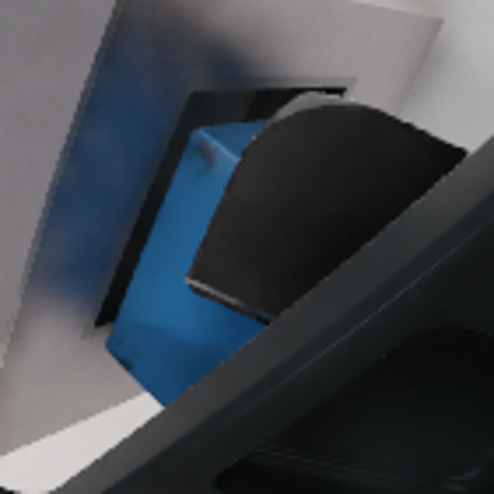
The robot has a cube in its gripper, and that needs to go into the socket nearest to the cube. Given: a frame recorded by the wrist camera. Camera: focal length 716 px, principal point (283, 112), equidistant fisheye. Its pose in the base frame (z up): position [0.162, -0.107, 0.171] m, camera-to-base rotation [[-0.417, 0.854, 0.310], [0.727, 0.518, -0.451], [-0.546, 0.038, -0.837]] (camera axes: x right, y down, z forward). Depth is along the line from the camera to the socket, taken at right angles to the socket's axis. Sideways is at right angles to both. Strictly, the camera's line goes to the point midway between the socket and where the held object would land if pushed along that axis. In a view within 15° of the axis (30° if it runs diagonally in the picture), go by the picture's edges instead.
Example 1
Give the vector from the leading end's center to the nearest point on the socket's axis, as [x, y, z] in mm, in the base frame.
[-4.8, 0.0, 1.7]

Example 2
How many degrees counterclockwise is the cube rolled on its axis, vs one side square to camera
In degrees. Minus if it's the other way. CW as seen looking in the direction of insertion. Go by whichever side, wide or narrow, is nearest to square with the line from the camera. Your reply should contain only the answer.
+32

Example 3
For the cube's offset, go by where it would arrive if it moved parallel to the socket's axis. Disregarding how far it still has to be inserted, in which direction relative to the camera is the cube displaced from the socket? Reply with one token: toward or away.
away

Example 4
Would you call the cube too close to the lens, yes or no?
No

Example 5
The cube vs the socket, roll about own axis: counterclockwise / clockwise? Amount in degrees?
0°

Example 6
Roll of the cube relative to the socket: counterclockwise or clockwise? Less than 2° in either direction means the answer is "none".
none

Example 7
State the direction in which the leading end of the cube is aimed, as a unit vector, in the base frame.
[0.01, -1.00, 0.00]

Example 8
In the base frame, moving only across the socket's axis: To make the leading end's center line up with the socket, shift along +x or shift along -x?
-x
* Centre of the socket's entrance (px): (228, 201)
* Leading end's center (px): (229, 223)
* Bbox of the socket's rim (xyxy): [92, 86, 348, 329]
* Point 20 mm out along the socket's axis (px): (303, 263)
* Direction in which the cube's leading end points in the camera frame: [-0.73, -0.51, 0.46]
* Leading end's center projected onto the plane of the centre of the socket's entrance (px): (224, 219)
